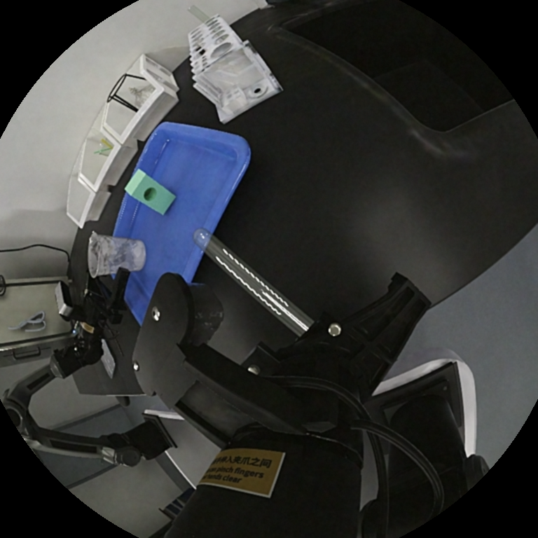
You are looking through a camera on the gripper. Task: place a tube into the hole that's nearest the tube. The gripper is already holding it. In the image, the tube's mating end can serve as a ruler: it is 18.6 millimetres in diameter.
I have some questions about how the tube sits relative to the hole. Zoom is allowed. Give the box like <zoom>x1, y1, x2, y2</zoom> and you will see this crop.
<zoom>70, 150, 240, 320</zoom>
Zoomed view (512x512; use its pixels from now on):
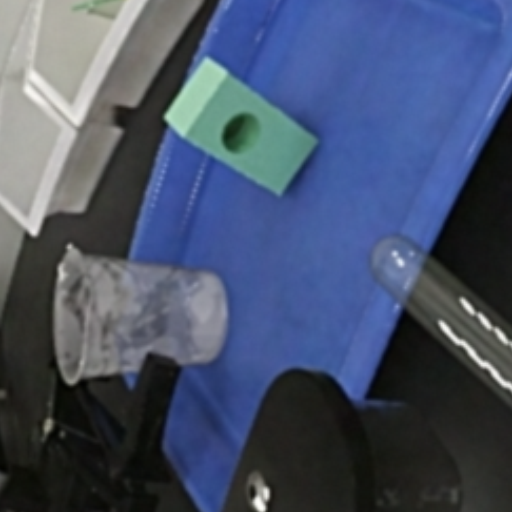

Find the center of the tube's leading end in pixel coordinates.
(379, 246)

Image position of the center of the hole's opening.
(241, 133)

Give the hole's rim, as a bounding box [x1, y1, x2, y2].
[221, 112, 260, 153]

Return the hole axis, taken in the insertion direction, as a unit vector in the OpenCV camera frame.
[-0.76, -0.56, 0.34]

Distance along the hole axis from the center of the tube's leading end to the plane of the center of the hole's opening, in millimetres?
139.4 mm

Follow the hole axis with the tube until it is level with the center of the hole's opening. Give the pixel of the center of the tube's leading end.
(226, 119)

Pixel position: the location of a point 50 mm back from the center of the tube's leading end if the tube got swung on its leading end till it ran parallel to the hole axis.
(475, 324)

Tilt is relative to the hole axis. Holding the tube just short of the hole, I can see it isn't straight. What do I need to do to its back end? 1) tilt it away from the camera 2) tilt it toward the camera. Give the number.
2

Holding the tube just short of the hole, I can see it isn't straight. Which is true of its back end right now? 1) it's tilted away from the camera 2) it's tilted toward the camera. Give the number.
1

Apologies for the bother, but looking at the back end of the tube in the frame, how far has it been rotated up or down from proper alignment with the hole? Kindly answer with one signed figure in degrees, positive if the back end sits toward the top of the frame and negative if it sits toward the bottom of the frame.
-2.8°

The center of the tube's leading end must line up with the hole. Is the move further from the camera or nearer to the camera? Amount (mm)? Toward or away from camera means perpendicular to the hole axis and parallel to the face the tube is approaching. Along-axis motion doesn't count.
further, 12.4 mm

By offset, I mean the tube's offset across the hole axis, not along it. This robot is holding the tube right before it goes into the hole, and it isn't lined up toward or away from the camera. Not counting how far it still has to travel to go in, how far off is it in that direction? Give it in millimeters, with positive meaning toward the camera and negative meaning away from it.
+12.4 mm
